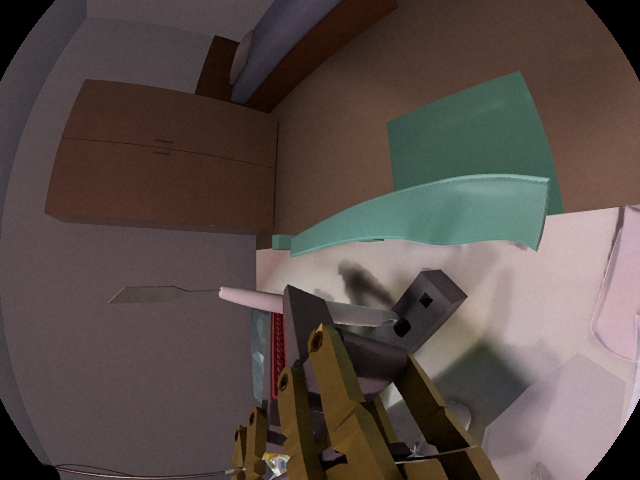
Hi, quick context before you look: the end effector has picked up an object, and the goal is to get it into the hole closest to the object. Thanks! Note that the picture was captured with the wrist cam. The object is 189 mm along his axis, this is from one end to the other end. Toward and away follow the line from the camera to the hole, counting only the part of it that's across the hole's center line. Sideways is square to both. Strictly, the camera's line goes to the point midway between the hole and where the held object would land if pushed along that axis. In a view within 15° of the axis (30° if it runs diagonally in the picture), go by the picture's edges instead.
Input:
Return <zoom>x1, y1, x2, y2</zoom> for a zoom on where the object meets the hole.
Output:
<zoom>330, 260, 430, 360</zoom>
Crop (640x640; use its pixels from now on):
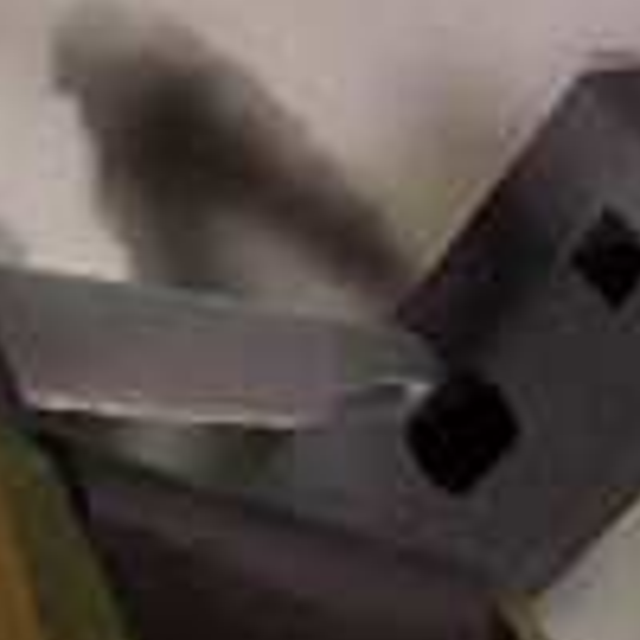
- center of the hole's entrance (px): [460, 433]
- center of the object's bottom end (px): [417, 379]
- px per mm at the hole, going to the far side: 6.4
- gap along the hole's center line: 4 mm
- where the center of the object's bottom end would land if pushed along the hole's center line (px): [433, 374]
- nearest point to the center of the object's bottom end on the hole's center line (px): [444, 439]
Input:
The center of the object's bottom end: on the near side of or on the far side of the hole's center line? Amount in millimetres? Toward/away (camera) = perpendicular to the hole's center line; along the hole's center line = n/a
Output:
far side, 1 mm
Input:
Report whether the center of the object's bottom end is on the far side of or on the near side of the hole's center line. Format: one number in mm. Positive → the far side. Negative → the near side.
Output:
1
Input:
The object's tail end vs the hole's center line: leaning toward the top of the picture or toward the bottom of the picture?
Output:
up
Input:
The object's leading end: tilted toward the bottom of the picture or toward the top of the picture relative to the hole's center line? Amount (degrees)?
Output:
down, 13°
